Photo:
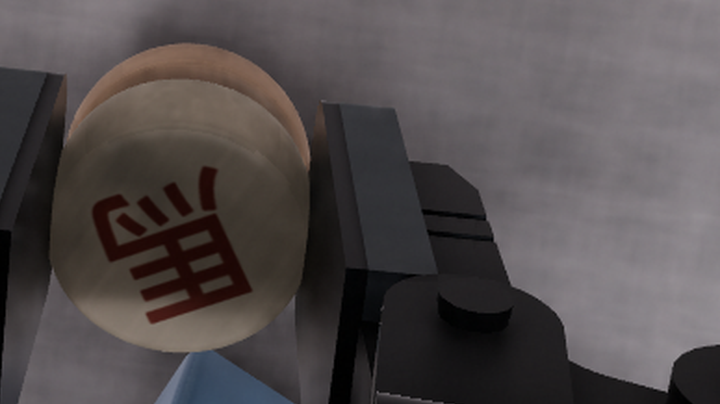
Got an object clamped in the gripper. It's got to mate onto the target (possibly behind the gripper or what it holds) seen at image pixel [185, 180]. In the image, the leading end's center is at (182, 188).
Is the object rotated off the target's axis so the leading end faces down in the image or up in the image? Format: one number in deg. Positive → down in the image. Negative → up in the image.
-15
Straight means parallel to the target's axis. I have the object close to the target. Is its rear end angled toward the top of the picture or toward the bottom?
Bottom
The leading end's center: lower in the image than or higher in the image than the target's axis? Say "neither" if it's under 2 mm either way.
neither
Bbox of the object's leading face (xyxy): [57, 74, 309, 295]
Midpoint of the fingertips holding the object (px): (180, 214)
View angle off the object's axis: 30 degrees
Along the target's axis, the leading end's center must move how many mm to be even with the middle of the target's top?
Can't tell exactly when looking along the axis: roughly 0 to 16 mm. A side view would settle it.
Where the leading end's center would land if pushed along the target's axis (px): (184, 175)
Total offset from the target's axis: 0.5 mm
